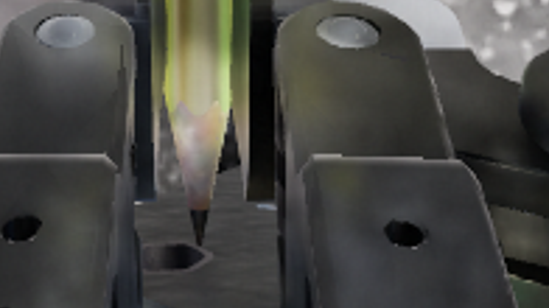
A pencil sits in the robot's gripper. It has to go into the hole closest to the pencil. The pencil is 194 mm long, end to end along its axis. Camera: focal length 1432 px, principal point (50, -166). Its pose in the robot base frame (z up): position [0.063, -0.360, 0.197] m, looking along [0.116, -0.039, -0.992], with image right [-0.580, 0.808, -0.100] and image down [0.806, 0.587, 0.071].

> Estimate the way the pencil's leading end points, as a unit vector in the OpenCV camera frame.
[0.01, 1.00, 0.07]
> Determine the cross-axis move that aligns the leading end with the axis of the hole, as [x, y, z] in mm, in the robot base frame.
[2.4, -2.8, 3.2]
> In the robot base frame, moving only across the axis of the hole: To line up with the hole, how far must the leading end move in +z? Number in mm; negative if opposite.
3.2
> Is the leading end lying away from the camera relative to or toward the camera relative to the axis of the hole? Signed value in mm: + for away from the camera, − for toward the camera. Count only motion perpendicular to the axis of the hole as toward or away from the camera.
3.1
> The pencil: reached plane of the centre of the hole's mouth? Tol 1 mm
Yes
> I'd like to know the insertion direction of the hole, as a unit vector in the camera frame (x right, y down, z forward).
[0.07, 1.00, 0.06]
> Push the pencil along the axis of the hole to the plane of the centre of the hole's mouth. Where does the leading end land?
(199, 246)
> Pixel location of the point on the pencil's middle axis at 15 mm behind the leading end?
(198, 116)
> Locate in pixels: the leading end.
(199, 245)
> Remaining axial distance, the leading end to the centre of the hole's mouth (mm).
0.1 mm
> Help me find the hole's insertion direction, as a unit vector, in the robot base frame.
[0.77, 0.64, 0.00]
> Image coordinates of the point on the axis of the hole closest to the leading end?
(166, 256)
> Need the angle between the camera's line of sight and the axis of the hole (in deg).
70
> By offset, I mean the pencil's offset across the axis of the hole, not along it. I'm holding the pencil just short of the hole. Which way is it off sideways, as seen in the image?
Right.
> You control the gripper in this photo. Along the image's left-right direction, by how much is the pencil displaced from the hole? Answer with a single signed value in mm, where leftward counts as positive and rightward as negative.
-3.8 mm
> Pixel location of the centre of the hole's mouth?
(166, 257)
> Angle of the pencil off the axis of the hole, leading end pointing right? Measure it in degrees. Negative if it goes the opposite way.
-3
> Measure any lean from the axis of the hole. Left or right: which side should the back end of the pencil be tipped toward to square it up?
Left
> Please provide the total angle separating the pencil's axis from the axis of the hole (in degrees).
3
